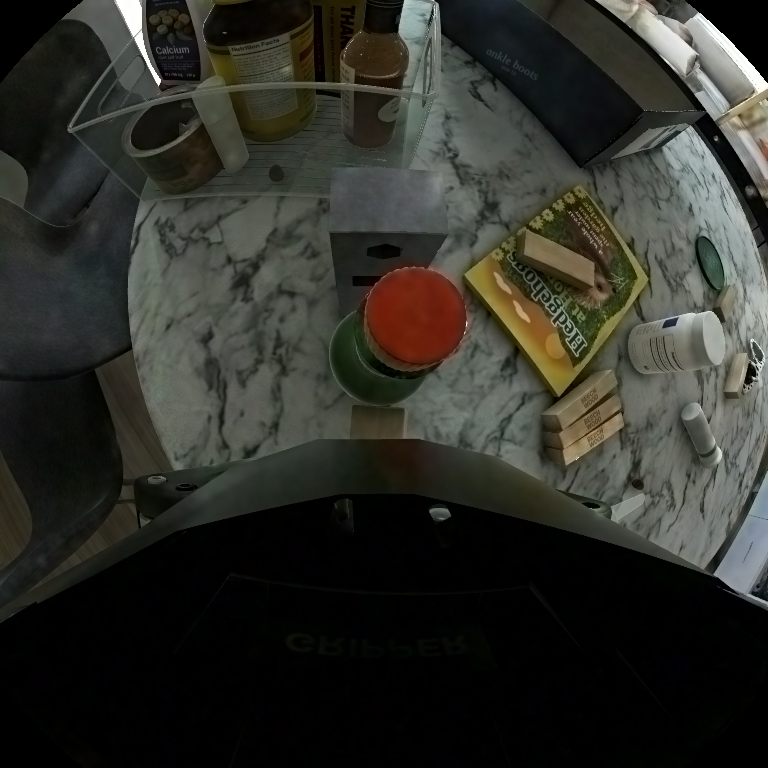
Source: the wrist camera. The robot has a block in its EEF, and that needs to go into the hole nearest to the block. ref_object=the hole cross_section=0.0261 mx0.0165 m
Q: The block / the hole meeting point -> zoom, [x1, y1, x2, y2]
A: [270, 230, 500, 460]
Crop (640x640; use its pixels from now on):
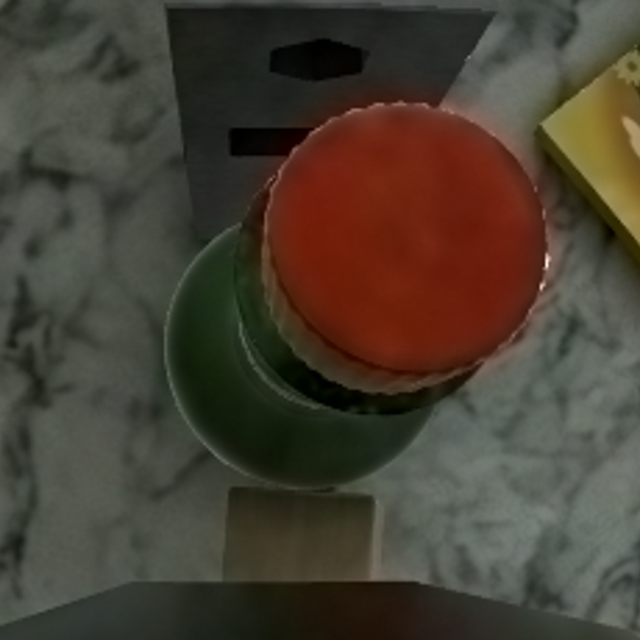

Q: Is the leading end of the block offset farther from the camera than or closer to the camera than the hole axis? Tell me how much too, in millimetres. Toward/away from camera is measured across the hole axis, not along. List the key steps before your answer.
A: Leading end at [308, 496], hole at [298, 142]
Gap along the axis ≈ 65.3 mm
Pushed straight in, it lands at [299, 134]
Its miss has a component of 8.1 px closer to the camera
Scale that way ≈ 1.76 px/mm
Offset = 8.1 / 1.76 = 4.6 mm
Answer: 4.6 mm closer

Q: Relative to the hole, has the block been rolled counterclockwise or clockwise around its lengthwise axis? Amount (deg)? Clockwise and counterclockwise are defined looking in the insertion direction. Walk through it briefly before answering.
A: Across its leading end, its midline runs from [238, 492] to [380, 500]
Matched to the hole, that would run from [236, 489] to [380, 502]
So it's rolled about 15° counterclockwise
Answer: 15° counterclockwise

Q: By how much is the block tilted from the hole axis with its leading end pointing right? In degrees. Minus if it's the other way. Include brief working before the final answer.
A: Leading end at [308, 496]
10 mm back along its center line: [304, 553]
If it were straight, that would be at [310, 553]
The difference has a component of 6.1 px left
At about 5.75 px/mm, that's 6.1 / 5.75 = 1.1 mm
Its rear end leans asin(1.1 / 10) = 6° that way, so its leading end points right
Answer: 6

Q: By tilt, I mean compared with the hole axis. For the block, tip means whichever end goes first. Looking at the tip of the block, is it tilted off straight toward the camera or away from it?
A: Away

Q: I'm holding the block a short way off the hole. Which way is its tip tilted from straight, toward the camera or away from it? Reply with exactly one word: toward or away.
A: away
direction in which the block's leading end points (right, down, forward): [0.08, -0.98, 0.21]
